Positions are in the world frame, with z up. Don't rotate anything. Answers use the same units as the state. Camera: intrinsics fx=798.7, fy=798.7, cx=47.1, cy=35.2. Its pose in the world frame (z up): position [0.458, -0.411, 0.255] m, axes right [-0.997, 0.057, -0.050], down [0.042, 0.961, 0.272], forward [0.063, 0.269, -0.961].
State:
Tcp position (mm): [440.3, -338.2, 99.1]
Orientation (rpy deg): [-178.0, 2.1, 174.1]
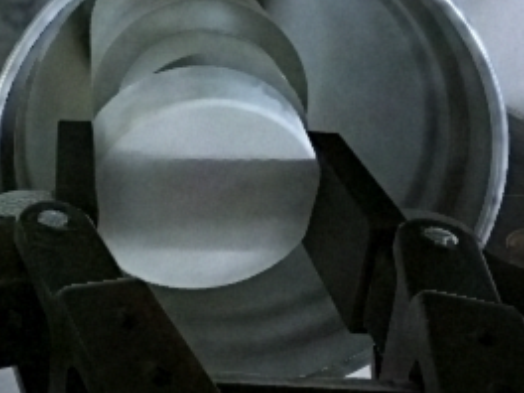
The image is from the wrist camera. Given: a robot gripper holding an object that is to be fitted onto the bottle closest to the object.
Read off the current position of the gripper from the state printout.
[440.3, -338.2, 99.1]
